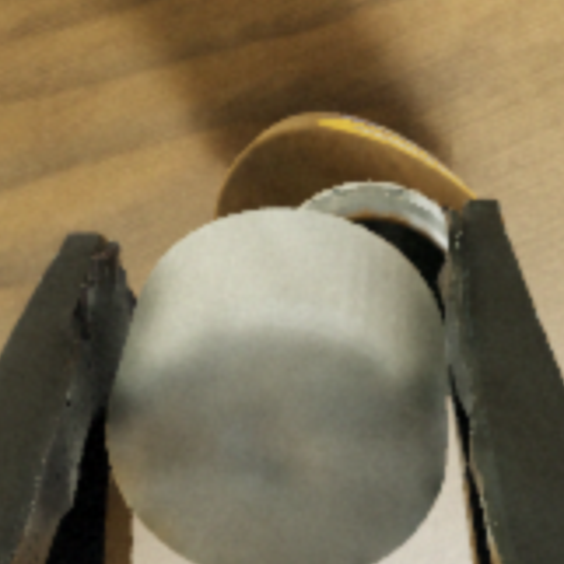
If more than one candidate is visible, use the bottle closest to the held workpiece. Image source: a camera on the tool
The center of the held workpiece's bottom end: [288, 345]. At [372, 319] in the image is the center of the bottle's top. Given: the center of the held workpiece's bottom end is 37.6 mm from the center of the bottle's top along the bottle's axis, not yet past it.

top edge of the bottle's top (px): [372, 214]
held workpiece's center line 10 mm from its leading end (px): [279, 414]
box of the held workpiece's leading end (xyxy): [133, 206, 446, 475]
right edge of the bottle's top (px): [475, 319]
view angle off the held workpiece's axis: 36 deg
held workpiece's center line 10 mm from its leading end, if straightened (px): [283, 370]
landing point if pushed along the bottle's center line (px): [300, 278]
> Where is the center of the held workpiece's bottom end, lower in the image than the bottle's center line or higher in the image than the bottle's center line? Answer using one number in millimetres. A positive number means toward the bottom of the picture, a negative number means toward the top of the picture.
-4.8
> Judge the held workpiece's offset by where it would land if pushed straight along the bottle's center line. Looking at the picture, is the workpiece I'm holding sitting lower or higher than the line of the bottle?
higher
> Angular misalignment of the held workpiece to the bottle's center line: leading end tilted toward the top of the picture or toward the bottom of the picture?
up
